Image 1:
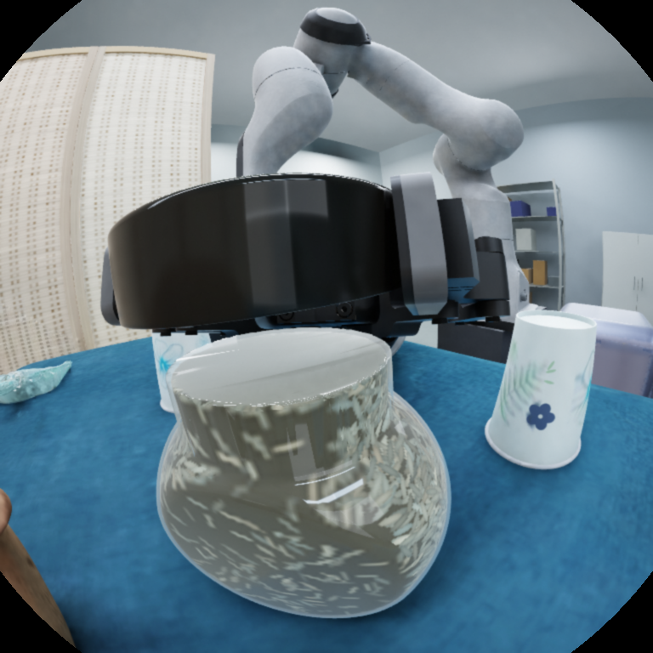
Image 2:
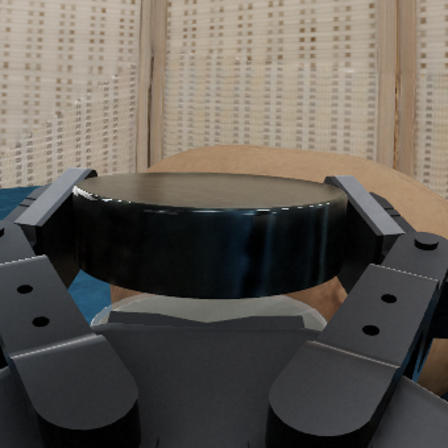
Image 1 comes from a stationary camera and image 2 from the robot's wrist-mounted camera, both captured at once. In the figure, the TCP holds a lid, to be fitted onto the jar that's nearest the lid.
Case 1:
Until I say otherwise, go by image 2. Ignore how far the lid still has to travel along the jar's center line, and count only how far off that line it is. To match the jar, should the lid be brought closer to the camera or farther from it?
Closer
